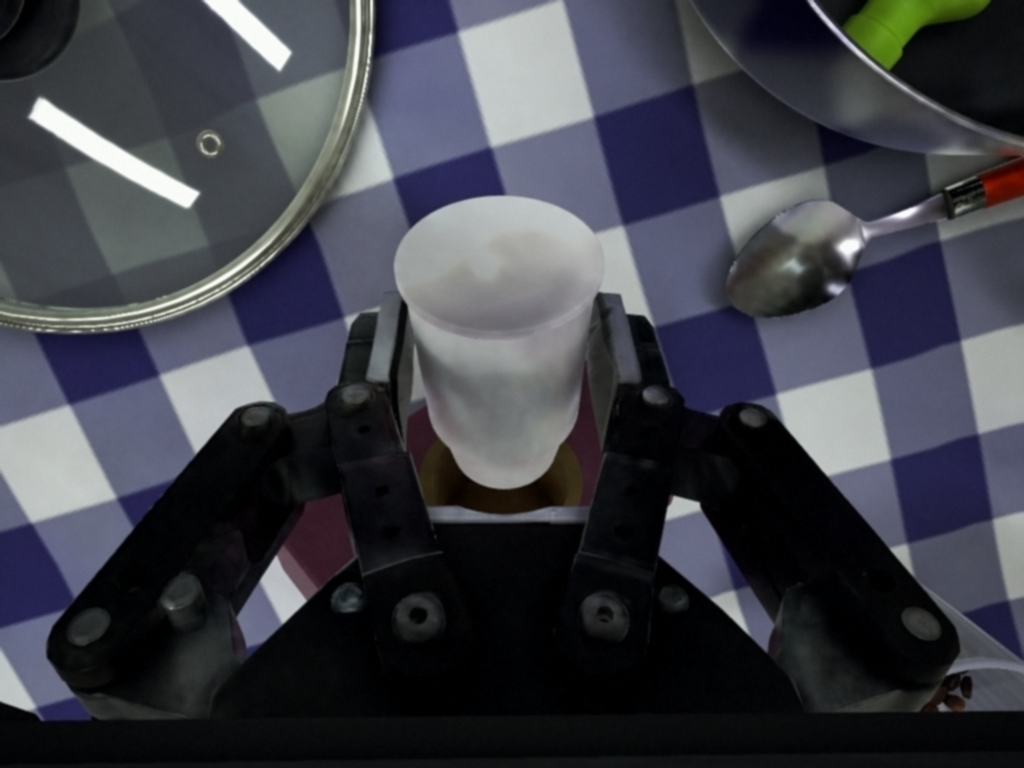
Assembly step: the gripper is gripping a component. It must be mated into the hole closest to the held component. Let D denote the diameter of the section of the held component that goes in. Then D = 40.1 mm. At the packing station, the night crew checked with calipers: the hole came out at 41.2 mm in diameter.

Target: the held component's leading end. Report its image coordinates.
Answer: [504, 450]
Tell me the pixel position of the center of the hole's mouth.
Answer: [500, 478]
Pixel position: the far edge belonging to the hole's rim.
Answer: [502, 423]
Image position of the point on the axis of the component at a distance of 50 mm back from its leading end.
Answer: [501, 324]
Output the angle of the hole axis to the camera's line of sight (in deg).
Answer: 33°
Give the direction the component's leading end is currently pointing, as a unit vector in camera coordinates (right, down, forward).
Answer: [0.01, 0.66, 0.75]
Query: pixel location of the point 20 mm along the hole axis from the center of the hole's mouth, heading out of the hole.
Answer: [501, 439]
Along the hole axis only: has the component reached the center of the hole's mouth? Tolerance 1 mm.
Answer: No
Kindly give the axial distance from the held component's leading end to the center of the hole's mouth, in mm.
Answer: 16 mm
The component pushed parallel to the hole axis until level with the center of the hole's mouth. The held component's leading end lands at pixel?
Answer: [503, 480]
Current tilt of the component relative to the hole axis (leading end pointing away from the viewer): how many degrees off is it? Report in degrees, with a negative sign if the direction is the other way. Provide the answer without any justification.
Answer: -1
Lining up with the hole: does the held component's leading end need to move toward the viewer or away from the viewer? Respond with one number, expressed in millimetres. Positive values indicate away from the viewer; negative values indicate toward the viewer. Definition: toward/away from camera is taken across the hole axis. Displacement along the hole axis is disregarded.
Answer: 1
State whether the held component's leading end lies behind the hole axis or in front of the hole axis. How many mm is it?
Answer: In front, 1 mm
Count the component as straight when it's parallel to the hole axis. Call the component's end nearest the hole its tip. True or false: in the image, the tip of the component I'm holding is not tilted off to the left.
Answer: True
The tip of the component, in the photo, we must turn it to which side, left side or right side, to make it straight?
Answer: left
